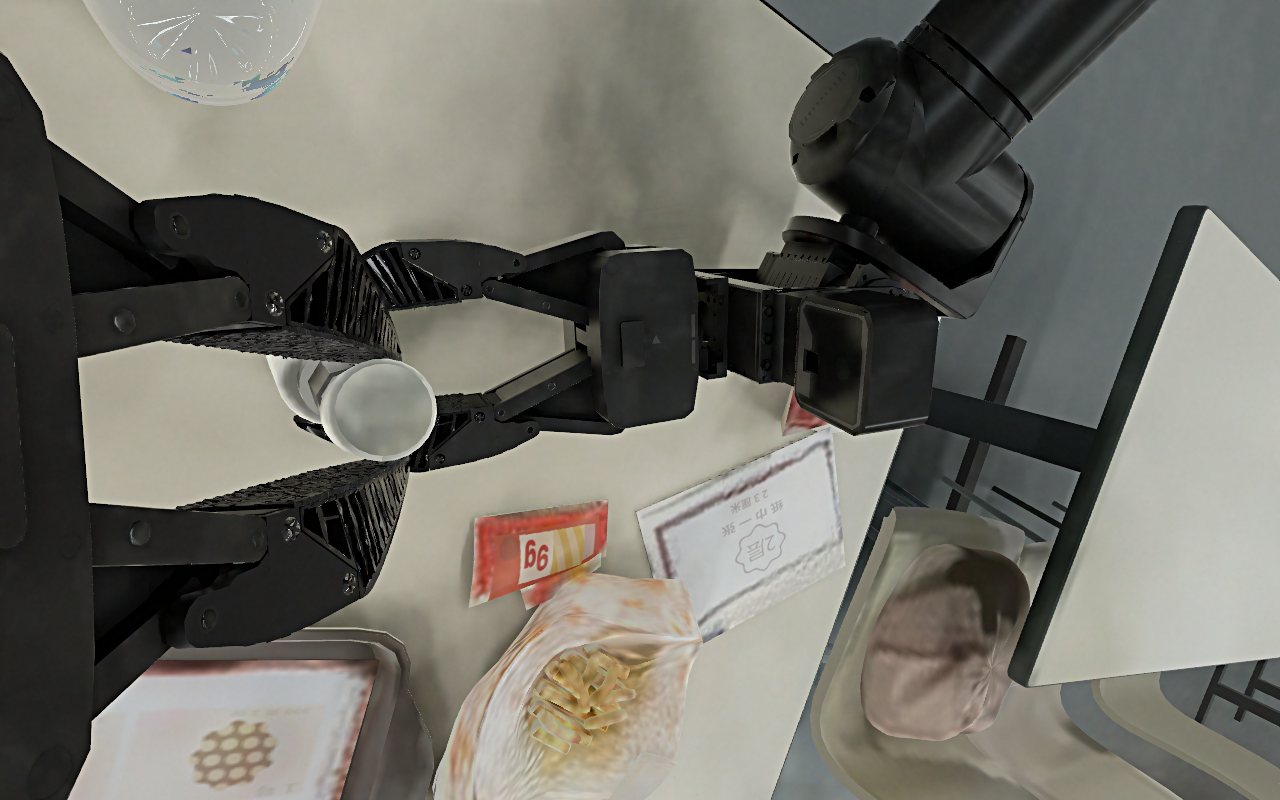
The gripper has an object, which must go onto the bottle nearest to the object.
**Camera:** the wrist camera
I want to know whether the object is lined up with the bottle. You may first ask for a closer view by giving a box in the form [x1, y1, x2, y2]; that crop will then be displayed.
[290, 340, 490, 540]
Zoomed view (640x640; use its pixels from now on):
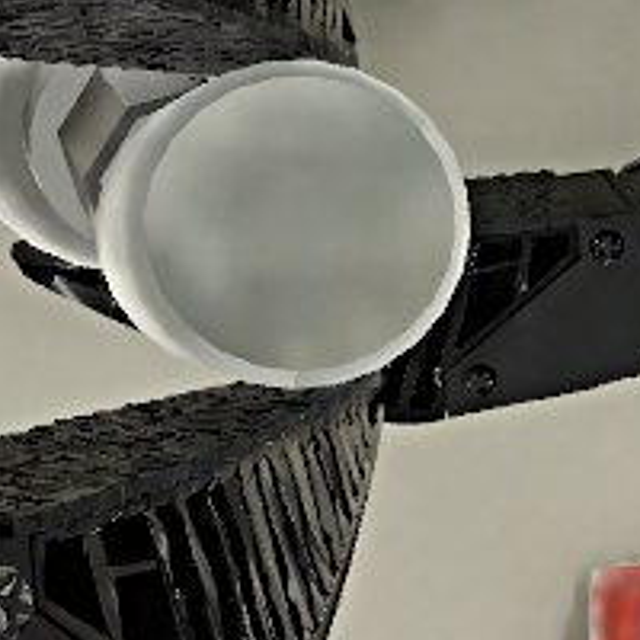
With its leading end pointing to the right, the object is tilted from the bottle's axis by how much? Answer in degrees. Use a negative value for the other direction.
1
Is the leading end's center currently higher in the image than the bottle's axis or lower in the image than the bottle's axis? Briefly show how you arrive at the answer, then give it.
Leading end at (257, 226), bottle at (199, 186)
Gap along the axis ≈ 30.0 mm
Pushed straight on, it lands at (200, 159)
Its miss has a component of 27.1 px toward the top of the picture
Scale that way ≈ 9.39 px/mm
Offset = 27.1 / 9.39 = 2.9 mm
Final answer: Higher
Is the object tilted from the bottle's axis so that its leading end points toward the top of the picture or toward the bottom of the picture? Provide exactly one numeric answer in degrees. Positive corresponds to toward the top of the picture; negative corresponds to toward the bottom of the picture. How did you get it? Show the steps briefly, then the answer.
Leading end at (257, 226)
20 mm back along its center line: (292, 224)
If it were straight, that would be at (303, 281)
The difference has a component of 56.1 px toward the top of the picture
At about 11.43 px/mm, that's 56.1 / 11.43 = 4.9 mm
Its back end leans asin(4.9 / 20) = 14° that way, so its leading end points toward the bottom of the picture
Final answer: -14
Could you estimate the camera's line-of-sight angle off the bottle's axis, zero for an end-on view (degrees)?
16
